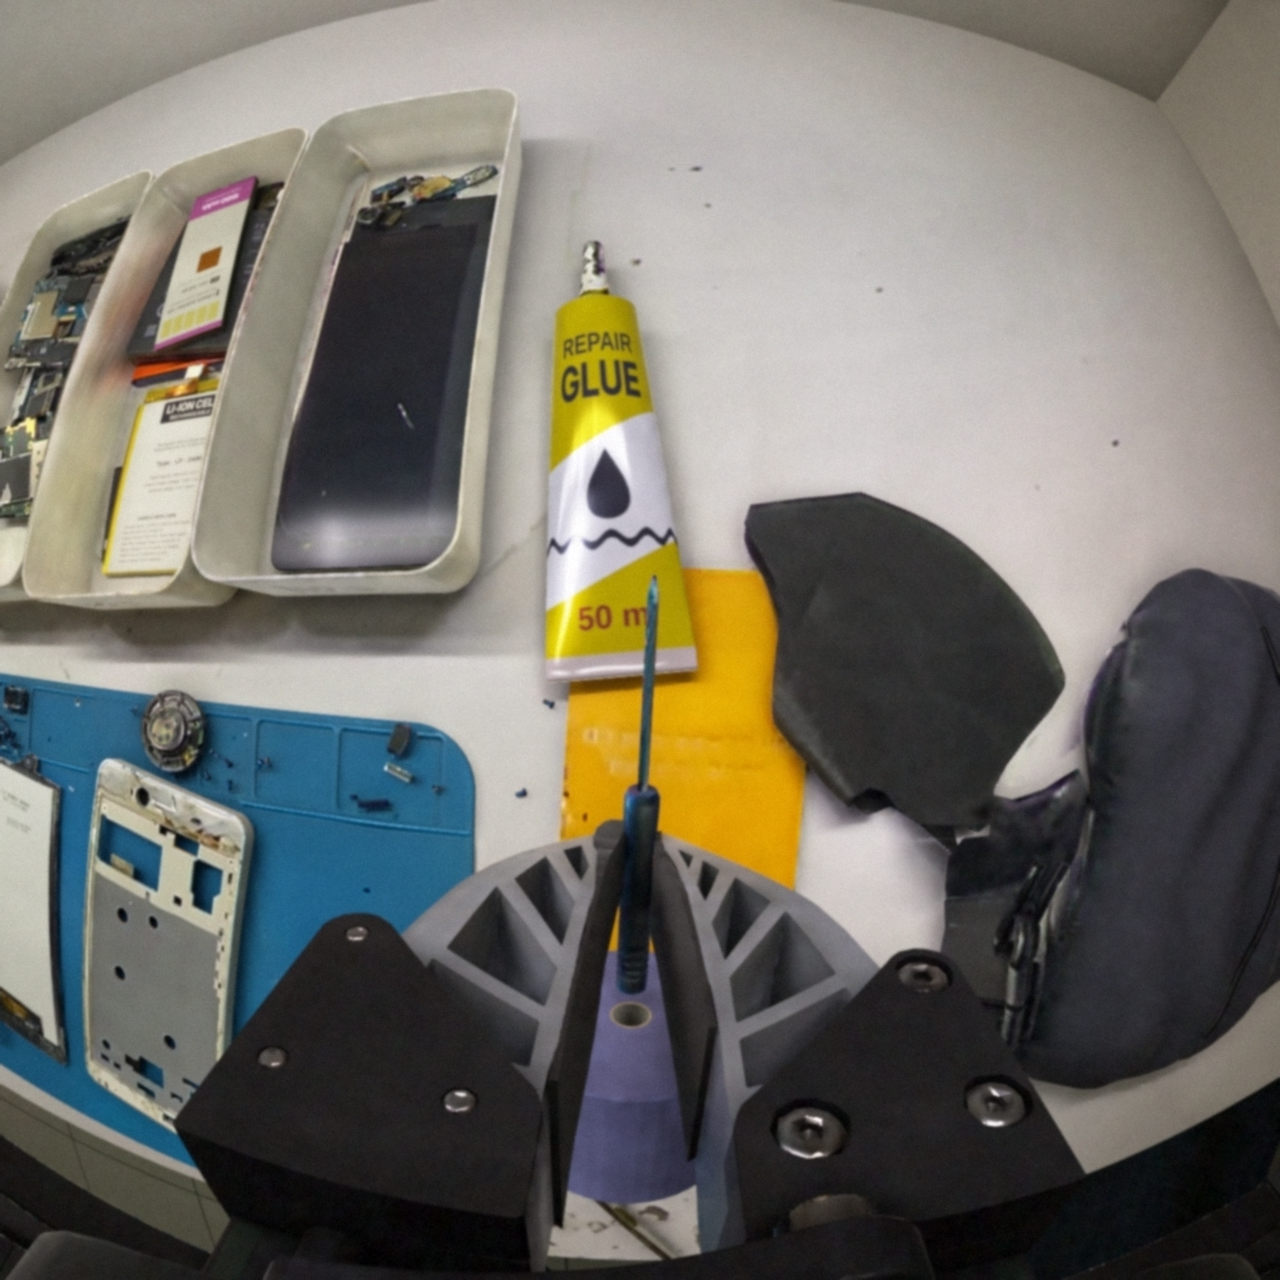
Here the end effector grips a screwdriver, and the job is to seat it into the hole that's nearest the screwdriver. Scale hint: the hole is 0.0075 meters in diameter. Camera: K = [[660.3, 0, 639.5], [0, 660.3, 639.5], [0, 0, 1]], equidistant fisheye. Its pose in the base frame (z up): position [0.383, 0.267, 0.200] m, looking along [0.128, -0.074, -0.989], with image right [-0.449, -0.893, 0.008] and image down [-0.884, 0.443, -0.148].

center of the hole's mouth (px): x=630, y=1014
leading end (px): x=631, y=986
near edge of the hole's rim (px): x=630, y=1026
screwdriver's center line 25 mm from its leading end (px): x=636, y=887
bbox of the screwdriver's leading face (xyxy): [615, 976, 646, 996]
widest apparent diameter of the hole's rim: 37 px
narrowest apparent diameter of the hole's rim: 23 px
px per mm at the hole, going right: 4.9
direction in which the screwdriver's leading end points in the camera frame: [-0.05, 0.97, 0.23]
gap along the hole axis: 7.5 mm
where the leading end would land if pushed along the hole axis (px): x=629, y=1013
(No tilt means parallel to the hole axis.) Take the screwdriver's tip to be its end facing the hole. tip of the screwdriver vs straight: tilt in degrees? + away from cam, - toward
+5°
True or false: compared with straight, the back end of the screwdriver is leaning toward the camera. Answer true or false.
true
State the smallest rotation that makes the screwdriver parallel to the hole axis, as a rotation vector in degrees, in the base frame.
[2, 4, 0]
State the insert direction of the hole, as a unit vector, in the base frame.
[-0.83, 0.47, -0.29]
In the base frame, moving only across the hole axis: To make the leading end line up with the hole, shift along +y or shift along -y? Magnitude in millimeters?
0.2 mm -y
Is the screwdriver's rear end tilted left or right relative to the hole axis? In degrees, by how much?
0 degrees
